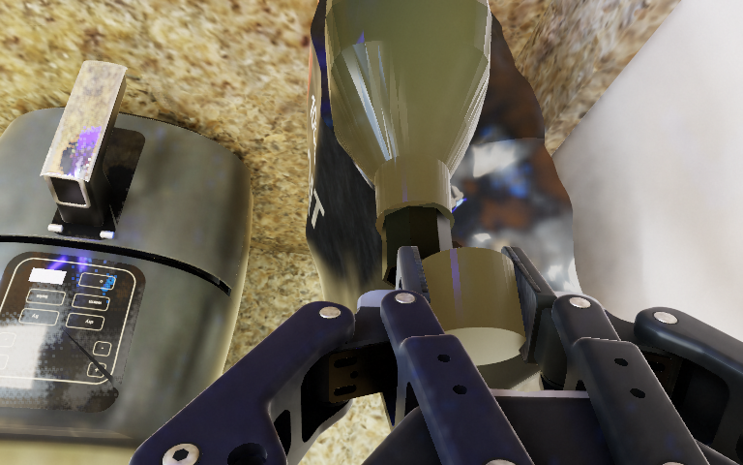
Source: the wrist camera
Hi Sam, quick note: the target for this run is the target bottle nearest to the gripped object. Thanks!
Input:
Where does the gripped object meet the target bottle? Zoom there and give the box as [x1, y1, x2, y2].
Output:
[340, 130, 630, 420]
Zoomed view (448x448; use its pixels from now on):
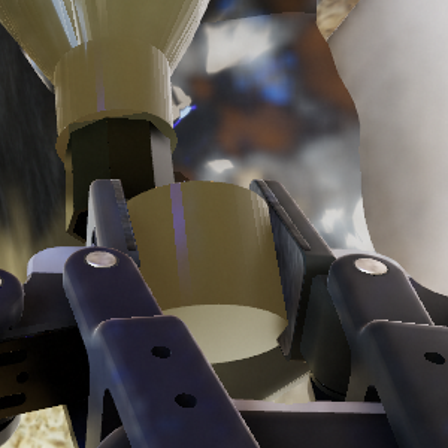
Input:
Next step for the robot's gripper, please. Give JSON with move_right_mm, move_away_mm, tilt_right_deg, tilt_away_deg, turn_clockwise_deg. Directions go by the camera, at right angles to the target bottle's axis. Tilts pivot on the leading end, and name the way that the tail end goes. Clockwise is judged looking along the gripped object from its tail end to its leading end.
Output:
{"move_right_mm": -15.0, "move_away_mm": 16.6, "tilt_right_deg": 1, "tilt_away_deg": 1, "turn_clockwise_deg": 0}
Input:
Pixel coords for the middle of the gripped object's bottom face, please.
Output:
[189, 219]
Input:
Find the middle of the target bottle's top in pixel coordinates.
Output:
[121, 225]
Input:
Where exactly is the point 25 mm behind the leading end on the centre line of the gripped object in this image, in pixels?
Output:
[202, 334]
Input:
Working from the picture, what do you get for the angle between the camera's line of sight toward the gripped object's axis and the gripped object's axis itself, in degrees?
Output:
62 degrees
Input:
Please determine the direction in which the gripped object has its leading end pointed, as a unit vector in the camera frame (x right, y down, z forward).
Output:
[0.01, -0.83, 0.55]
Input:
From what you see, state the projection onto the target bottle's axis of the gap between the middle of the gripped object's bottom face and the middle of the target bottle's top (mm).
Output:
8.5 mm
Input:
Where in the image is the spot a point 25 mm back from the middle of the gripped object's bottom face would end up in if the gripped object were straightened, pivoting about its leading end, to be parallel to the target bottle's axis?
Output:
[204, 335]
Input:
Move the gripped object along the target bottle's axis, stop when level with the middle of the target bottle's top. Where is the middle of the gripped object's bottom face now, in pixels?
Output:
[185, 184]
